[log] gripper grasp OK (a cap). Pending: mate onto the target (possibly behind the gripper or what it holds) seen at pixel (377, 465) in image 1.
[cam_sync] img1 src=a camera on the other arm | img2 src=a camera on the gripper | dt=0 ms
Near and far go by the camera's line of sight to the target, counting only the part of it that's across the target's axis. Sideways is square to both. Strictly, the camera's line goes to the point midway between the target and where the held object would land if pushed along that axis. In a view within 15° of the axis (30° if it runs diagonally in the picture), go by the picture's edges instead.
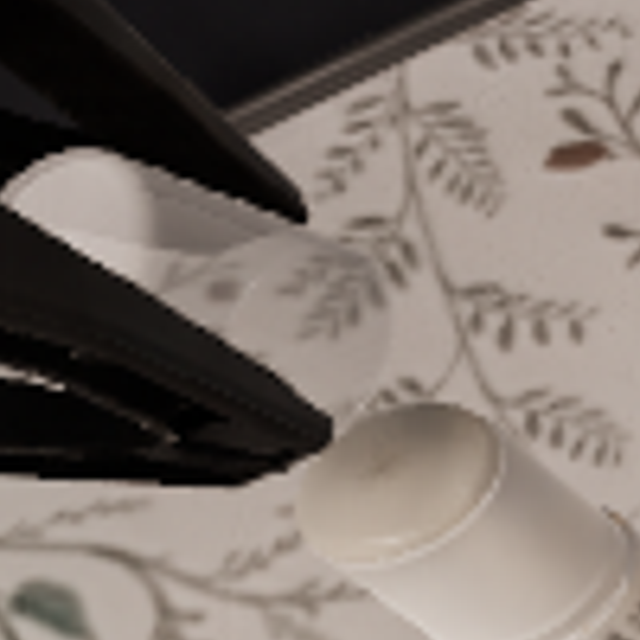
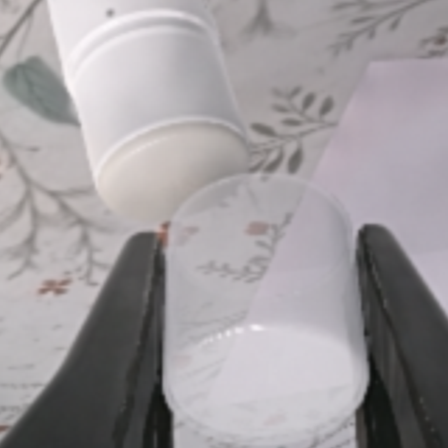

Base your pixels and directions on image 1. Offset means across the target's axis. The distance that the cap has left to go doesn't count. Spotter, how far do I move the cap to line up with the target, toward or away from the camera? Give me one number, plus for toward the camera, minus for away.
+7.0 mm
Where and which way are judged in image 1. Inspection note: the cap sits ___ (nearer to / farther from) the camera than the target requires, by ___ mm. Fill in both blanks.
Farther from, 7.0 mm
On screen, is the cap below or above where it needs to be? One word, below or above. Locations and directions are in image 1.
above
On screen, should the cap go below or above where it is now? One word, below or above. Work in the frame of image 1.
below
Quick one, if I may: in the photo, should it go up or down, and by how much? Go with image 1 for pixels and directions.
Down, 5.4 mm
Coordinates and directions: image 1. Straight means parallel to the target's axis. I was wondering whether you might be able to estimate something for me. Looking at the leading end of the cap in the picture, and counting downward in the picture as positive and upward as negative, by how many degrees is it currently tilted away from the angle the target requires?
-19.6°
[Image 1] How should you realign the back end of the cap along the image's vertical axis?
Tilt it up
